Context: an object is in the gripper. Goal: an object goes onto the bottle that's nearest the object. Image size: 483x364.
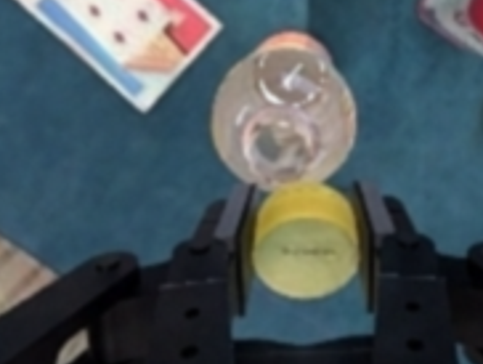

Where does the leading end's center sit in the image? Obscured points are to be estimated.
(305, 222)
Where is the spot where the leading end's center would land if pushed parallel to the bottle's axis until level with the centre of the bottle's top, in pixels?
(305, 186)
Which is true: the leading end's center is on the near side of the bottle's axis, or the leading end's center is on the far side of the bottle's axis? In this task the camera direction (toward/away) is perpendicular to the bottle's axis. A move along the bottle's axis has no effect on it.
Far side
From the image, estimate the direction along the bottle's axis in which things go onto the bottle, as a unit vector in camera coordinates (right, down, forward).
[-0.04, -0.20, 0.98]
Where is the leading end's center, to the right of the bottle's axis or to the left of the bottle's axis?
Right
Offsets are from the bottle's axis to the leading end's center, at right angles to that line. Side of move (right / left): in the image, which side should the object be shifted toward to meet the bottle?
Left
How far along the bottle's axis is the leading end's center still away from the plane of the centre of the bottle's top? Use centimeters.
Can't tell exactly from this far: about 2.80 to 4.70 cm. A closer look would help.
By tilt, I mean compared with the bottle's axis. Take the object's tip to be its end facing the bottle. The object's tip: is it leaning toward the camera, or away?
toward
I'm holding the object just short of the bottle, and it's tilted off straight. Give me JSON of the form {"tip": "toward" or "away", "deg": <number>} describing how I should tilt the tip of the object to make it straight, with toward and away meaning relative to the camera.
{"tip": "away", "deg": 13}
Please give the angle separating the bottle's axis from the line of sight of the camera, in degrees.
17
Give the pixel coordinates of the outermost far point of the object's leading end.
(302, 259)
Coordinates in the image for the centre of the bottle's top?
(279, 153)
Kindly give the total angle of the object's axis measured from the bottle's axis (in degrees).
13
